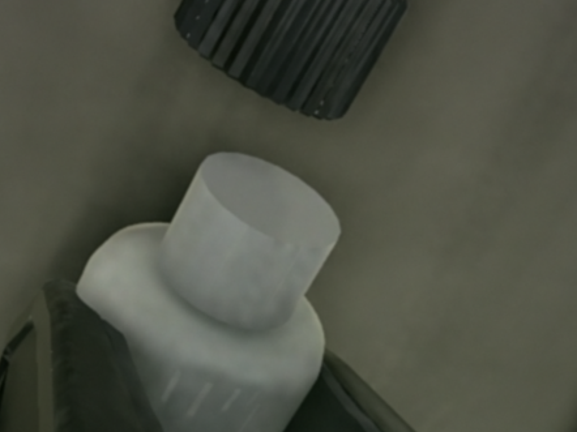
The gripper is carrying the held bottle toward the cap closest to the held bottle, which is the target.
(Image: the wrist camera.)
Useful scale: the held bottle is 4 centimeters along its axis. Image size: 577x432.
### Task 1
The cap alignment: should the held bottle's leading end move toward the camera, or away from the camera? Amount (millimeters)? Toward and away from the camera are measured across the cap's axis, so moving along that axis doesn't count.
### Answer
Away, 7.9 mm
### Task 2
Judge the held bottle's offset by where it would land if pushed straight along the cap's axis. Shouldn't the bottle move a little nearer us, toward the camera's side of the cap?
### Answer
No
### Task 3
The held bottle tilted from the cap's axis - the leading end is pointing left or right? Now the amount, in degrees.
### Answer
Left, 2°
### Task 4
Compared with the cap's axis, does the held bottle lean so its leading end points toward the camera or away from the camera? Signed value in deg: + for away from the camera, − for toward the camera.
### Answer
-6
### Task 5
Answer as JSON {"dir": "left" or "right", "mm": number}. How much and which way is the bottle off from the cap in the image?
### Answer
{"dir": "right", "mm": 6.0}
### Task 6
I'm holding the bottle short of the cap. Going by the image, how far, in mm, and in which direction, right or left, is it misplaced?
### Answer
6.0 mm, right
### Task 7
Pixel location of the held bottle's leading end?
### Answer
(272, 198)
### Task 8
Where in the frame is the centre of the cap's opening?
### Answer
(258, 69)
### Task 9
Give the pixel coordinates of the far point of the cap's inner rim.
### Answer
(269, 55)
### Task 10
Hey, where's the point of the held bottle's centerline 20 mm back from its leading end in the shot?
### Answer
(168, 384)
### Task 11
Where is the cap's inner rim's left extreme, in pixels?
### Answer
(188, 27)
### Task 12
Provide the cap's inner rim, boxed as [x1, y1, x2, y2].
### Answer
[187, 25, 327, 114]
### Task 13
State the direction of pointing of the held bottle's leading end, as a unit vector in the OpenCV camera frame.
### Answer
[0.46, -0.76, -0.47]
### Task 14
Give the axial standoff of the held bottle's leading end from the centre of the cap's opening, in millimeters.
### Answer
6.1 mm
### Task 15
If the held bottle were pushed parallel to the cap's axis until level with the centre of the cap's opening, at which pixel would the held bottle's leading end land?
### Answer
(312, 131)
